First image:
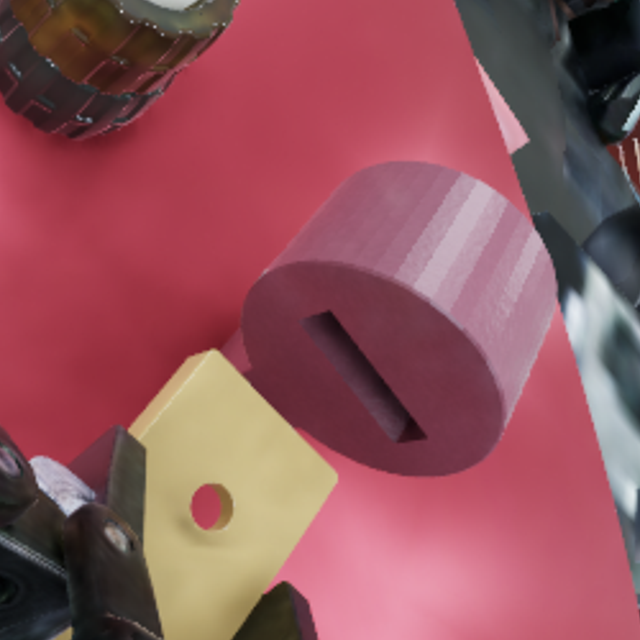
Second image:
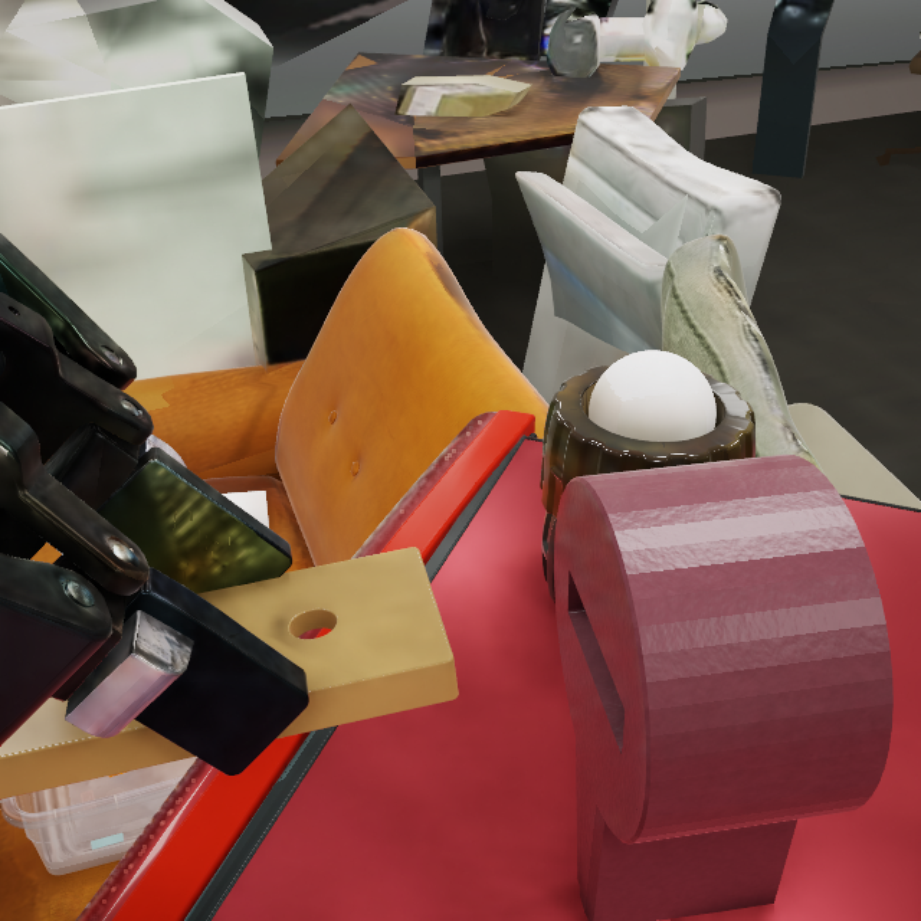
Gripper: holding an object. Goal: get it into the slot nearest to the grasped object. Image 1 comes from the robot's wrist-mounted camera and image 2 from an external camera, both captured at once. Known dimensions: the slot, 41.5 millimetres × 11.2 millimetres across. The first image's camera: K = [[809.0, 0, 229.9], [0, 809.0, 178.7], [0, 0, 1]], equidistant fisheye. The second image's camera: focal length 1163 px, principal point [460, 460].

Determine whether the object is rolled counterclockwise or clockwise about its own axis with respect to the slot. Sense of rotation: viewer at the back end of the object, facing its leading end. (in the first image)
counterclockwise
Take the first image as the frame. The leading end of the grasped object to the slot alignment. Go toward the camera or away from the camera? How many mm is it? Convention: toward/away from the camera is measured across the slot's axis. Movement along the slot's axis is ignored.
9 mm away
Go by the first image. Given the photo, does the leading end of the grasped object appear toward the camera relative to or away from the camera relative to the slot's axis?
toward
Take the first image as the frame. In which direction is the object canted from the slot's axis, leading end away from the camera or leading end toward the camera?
toward
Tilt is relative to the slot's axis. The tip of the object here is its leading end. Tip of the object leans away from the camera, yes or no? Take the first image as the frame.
No
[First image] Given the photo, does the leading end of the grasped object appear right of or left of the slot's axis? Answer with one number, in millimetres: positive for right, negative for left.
-13
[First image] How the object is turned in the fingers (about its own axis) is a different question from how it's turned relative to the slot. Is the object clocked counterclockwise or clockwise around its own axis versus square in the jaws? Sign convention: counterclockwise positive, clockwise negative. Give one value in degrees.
-1
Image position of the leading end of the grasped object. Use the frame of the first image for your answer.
[267, 416]
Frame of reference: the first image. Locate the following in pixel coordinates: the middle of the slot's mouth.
[364, 381]
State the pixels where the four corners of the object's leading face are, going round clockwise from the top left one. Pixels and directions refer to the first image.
[191, 353], [214, 345], [341, 476], [314, 478]
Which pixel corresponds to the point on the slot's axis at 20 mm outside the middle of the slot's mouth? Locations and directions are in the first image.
[324, 442]
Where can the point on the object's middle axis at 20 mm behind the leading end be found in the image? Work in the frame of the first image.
[213, 490]
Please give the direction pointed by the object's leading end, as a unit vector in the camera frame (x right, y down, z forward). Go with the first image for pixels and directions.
[0.55, -0.58, 0.61]
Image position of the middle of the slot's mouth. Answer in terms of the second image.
[593, 656]
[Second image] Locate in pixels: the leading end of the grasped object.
[437, 617]
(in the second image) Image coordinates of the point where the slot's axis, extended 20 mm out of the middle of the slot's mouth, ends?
[491, 669]
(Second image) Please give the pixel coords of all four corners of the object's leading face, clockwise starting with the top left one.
[417, 545], [455, 659], [460, 699], [423, 581]
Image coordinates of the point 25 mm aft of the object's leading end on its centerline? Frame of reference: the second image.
[314, 643]
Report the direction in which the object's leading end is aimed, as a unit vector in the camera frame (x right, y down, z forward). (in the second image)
[0.97, -0.19, 0.13]
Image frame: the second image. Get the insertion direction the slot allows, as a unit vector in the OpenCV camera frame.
[0.99, -0.10, 0.12]
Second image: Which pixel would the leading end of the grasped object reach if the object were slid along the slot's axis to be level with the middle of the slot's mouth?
[574, 600]
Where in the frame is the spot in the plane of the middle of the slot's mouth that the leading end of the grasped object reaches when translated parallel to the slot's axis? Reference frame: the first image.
[330, 331]
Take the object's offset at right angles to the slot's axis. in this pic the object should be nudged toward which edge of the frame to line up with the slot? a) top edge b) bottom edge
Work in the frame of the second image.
b
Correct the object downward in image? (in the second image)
Yes
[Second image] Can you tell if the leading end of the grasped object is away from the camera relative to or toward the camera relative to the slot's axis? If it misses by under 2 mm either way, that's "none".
away
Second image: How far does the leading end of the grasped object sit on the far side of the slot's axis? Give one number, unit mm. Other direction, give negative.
11
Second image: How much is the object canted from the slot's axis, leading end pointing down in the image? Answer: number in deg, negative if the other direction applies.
-5
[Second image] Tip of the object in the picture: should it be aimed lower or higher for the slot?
lower
